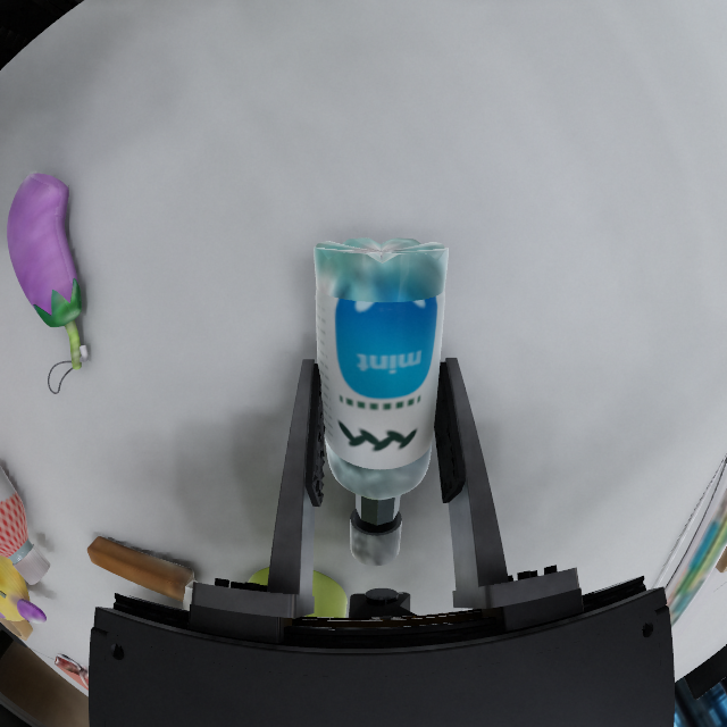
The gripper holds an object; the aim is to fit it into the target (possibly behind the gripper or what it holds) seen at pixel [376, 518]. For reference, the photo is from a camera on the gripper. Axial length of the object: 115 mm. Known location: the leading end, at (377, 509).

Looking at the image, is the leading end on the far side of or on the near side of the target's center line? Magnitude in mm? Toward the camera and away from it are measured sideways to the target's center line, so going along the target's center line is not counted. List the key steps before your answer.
Leading end at (377, 509), target at (376, 518)
Gap along the axis ≈ 7.4 mm
Pushed straight in, it lands at (377, 520)
Its miss has a component of 2.6 px to the near side
Scale that way ≈ 1.38 px/mm
Offset = 2.6 / 1.38 = 1.9 mm
So: Near side, 1.9 mm
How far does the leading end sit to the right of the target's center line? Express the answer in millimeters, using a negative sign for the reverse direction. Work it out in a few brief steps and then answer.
Leading end at (377, 509), target at (376, 518)
Gap along the axis ≈ 7.4 mm
Pushed straight in, it lands at (377, 520)
Its miss has a component of 1.1 px right
Scale that way ≈ 2.12 px/mm
Offset = 1.1 / 2.12 = 0.5 mm
So: 0.5
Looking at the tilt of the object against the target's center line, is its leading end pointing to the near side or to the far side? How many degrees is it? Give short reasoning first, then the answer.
Leading end at (377, 509)
50 mm back along its center line: (379, 421)
If it were straight, that would be at (380, 411)
The difference has a component of 8.6 px to the near side
At about 1.12 px/mm, that's 8.6 / 1.12 = 7.7 mm
Its back end leans asin(7.7 / 50) = 9° that way, so its leading end points to the far side
So: Far side, 9°
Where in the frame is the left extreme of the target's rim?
(353, 517)
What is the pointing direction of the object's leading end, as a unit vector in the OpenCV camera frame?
[0.01, 0.90, 0.44]
